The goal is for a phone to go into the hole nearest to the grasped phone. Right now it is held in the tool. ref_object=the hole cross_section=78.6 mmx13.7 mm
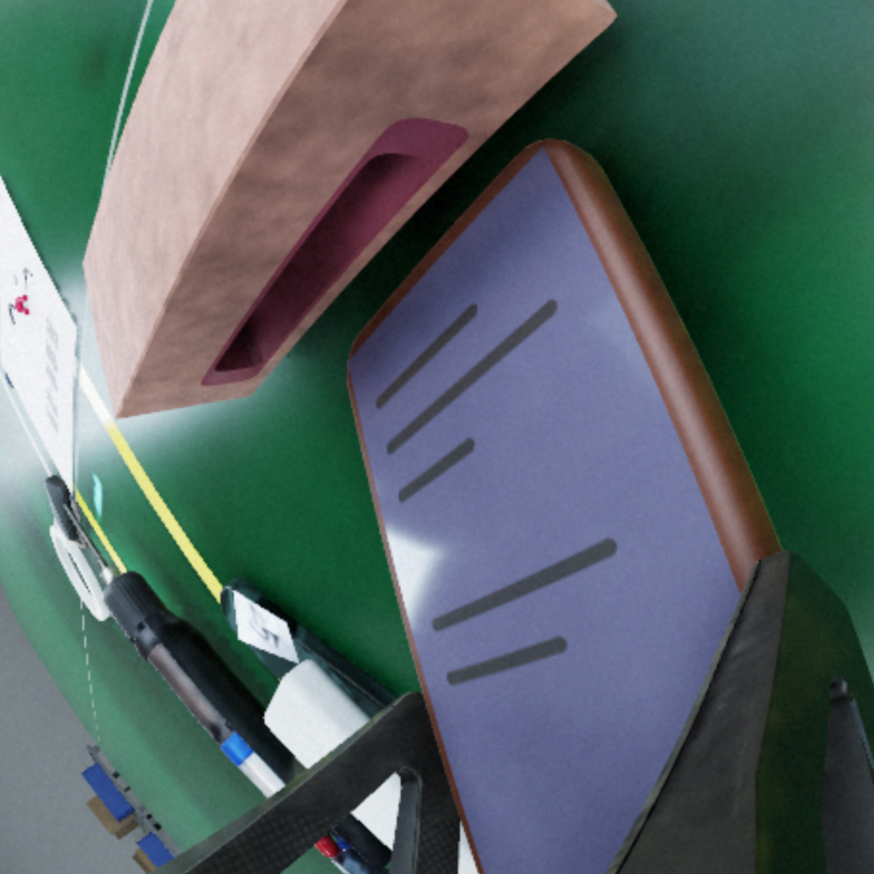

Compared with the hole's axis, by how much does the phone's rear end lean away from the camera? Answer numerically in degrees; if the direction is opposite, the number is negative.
-13
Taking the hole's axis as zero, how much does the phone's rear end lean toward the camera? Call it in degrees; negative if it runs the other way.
13
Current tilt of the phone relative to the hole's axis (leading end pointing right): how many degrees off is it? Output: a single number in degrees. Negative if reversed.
6
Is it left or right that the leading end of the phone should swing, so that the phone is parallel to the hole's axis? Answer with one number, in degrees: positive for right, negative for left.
-6
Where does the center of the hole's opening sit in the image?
[301, 283]
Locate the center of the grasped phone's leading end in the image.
[442, 254]
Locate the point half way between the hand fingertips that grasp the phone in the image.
[571, 667]
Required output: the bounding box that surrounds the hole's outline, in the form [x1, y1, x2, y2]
[210, 150, 440, 373]
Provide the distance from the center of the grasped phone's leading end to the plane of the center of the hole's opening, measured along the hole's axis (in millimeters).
6 mm
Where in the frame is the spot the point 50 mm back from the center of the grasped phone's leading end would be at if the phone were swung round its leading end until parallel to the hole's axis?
[547, 493]
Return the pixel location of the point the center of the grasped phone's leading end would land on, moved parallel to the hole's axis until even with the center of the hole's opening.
[430, 228]
